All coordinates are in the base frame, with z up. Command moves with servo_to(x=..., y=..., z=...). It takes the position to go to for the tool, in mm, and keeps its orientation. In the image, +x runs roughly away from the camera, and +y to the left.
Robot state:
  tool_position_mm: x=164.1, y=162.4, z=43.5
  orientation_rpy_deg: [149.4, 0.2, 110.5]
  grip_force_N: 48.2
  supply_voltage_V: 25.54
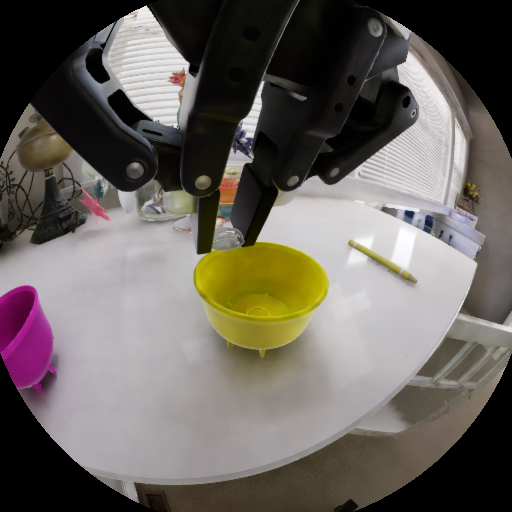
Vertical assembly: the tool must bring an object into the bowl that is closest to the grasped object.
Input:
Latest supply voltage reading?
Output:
25.54 V
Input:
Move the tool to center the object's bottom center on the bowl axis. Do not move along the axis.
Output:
servo_to(x=148.5, y=145.8, z=43.5)
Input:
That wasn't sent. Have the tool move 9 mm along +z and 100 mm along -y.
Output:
servo_to(x=164.1, y=62.4, z=52.5)
